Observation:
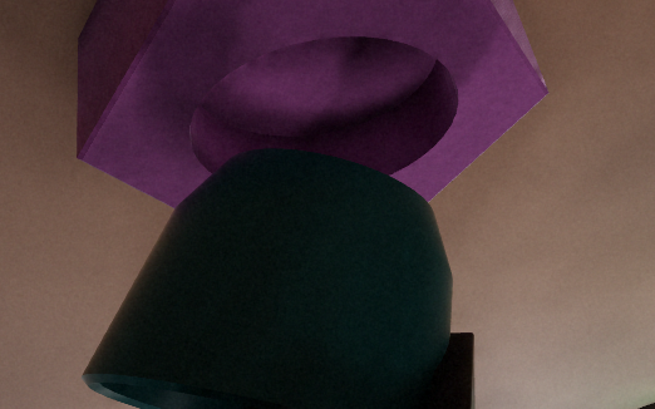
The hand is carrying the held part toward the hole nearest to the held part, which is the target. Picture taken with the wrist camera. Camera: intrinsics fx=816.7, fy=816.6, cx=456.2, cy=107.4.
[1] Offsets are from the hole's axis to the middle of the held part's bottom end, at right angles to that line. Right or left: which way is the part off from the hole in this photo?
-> It's off to the left.

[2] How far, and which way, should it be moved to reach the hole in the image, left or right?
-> 2.8 mm right

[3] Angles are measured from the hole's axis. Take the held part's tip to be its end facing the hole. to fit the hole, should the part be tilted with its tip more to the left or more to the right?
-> left

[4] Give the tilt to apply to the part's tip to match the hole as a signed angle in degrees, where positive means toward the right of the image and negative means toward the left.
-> -25°

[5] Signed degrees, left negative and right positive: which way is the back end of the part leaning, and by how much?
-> -25°

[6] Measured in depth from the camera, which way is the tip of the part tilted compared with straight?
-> Toward the camera

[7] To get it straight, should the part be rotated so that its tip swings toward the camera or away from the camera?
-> Away from the camera
